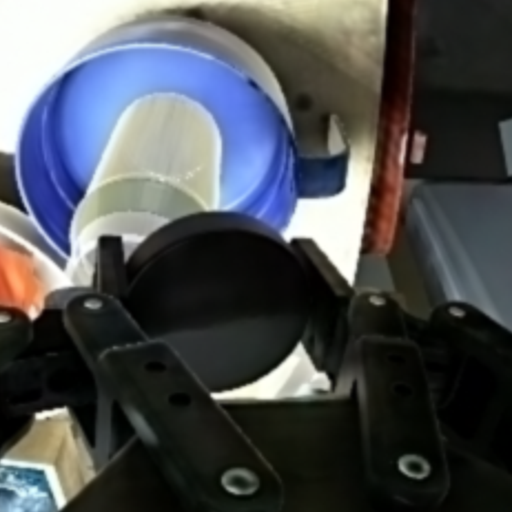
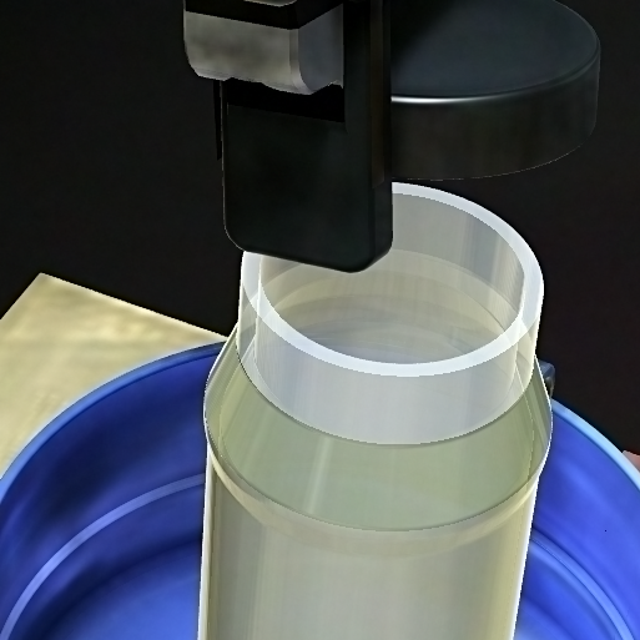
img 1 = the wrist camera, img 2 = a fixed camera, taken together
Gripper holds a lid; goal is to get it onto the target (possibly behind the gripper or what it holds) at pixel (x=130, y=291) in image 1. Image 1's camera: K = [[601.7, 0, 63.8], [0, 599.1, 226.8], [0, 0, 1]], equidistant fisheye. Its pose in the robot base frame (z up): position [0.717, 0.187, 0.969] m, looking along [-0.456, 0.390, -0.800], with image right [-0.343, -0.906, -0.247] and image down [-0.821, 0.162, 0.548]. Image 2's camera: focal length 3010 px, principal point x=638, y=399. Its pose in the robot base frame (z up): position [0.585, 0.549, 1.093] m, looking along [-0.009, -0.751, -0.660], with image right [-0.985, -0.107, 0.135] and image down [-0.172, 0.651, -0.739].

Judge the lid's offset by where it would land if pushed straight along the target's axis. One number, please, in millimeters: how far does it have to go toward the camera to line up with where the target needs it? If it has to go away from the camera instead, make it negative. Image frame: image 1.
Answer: -11.1 mm
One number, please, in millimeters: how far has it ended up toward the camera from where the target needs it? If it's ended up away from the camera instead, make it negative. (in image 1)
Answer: +11.1 mm
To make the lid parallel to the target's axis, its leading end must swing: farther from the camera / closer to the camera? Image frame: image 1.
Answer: closer
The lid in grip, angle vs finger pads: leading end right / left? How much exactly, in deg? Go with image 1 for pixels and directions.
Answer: 0°
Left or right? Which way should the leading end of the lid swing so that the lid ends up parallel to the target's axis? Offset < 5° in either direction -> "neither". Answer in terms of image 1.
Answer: right
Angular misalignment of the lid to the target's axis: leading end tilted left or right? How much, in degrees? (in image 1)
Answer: 11° left
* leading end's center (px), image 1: x=210, y=296
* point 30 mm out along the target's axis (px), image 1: x=111, y=365
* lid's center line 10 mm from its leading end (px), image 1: x=216, y=317
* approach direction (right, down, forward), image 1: [0.25, -0.55, 0.80]
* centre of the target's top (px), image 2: x=393, y=275
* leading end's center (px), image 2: x=414, y=108
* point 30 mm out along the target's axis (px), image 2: x=412, y=93
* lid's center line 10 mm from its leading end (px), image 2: x=417, y=39
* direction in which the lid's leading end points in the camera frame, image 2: [-0.08, 0.89, 0.46]
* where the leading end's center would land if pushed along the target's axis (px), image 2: x=408, y=163
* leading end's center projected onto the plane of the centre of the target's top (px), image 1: x=212, y=274
